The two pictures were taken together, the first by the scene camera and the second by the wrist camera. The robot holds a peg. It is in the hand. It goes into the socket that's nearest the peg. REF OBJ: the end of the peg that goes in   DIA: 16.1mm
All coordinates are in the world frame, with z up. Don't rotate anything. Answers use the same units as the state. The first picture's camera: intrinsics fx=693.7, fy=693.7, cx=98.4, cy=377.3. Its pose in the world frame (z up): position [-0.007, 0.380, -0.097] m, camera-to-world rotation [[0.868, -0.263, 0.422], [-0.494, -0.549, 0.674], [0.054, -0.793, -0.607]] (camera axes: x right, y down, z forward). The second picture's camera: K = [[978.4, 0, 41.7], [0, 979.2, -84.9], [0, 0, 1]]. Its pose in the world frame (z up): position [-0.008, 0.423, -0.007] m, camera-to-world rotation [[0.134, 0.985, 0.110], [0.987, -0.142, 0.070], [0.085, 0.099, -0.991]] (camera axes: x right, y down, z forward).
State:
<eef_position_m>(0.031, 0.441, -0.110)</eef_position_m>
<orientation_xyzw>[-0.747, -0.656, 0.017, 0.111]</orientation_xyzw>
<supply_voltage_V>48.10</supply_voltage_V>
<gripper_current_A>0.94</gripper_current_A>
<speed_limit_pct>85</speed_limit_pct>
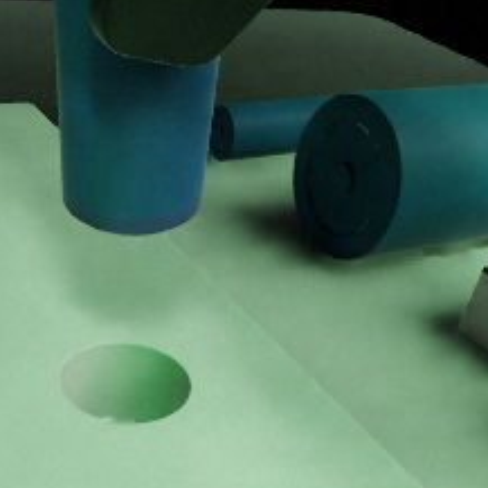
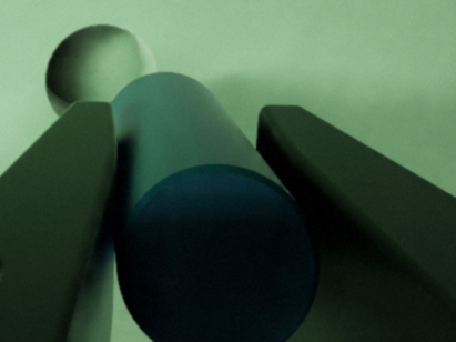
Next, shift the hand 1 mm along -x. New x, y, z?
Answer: (0.030, 0.441, -0.110)
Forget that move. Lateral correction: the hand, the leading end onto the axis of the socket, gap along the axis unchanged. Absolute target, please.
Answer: (0.029, 0.436, -0.110)
